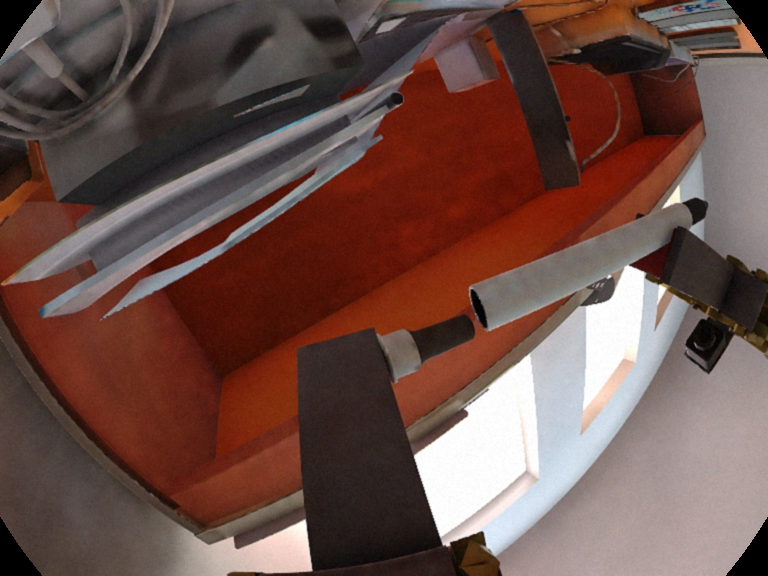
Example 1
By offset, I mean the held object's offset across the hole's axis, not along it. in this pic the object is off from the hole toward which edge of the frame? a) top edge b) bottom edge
b
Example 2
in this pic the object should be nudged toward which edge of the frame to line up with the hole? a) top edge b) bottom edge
a
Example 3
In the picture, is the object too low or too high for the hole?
It's too low in the picture.
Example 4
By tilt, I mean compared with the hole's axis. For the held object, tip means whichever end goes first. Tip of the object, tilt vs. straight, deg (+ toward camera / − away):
-14°
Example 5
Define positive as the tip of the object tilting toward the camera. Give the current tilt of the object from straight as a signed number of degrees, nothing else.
-14
